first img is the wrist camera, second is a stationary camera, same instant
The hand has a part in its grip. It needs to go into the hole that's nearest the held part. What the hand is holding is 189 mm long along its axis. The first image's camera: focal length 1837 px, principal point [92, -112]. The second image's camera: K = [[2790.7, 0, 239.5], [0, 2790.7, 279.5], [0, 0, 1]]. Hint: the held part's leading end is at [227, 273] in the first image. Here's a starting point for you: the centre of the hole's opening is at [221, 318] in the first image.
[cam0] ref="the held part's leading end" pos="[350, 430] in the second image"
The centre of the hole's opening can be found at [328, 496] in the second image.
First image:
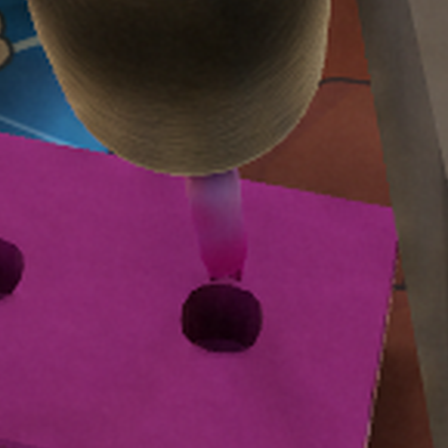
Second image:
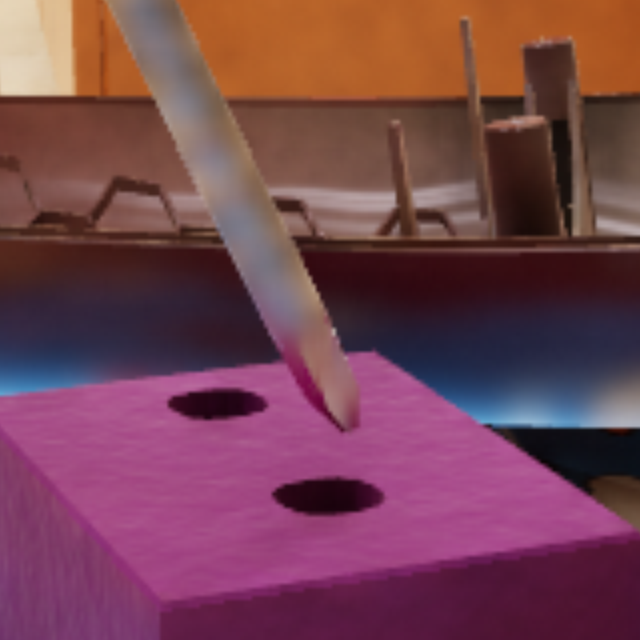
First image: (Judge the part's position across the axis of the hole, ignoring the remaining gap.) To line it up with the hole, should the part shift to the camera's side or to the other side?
the camera's side
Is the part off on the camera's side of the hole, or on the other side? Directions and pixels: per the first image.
the other side
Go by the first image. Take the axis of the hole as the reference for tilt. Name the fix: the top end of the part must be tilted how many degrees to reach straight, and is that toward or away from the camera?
25 degrees away from the camera
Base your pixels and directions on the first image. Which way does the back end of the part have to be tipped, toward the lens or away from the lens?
Away from the lens
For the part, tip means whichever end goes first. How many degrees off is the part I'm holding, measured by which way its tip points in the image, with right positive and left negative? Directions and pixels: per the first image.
3°
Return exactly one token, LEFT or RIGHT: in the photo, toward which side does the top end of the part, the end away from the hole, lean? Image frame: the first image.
LEFT
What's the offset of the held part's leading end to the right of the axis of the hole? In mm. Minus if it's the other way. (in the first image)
0.3
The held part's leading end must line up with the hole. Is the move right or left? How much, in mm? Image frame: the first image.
Left, 0.3 mm
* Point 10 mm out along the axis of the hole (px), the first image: [225, 260]
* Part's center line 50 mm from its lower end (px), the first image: [207, 146]
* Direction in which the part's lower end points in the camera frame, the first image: [0.10, 0.40, 0.91]
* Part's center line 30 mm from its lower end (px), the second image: [196, 114]
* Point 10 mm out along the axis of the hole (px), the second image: [327, 377]
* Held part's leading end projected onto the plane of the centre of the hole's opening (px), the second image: [350, 492]
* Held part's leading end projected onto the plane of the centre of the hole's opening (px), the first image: [225, 303]
